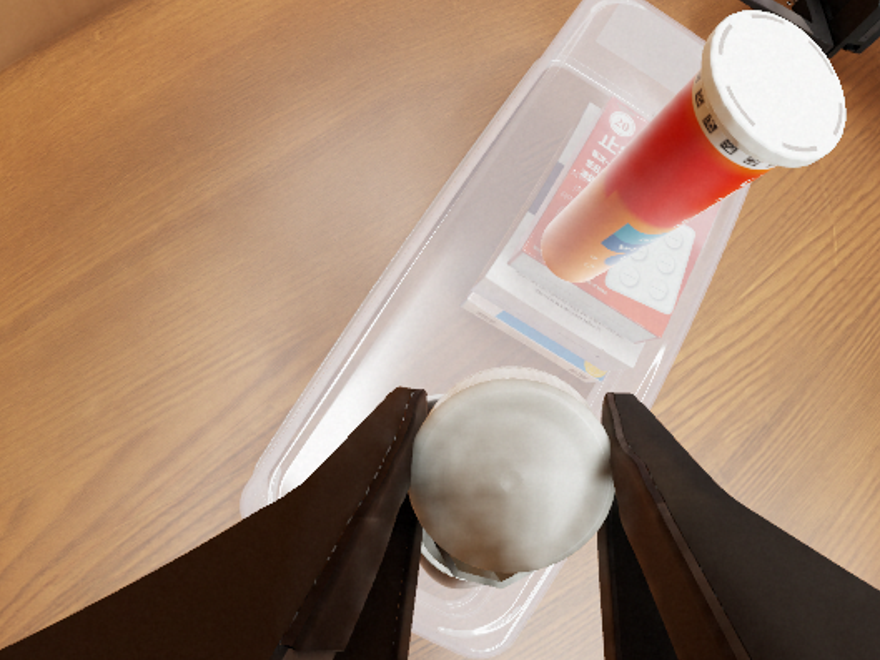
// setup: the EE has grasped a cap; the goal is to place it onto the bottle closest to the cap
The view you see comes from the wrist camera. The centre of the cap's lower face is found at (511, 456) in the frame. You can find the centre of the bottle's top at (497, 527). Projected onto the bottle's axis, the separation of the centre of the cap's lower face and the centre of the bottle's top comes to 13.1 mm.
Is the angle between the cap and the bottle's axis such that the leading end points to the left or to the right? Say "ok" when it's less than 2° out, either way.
Right
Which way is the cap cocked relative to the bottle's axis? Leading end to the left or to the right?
Right
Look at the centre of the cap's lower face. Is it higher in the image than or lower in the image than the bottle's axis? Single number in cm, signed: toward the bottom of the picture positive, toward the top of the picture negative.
-1.5
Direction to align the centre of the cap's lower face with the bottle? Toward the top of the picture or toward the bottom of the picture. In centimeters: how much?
1.5 cm down
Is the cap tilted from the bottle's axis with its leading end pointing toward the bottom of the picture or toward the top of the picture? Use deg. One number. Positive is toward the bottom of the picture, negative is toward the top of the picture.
-8
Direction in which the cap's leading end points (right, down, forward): [0.02, 0.21, 0.98]
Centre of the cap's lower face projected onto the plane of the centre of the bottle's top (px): (495, 450)
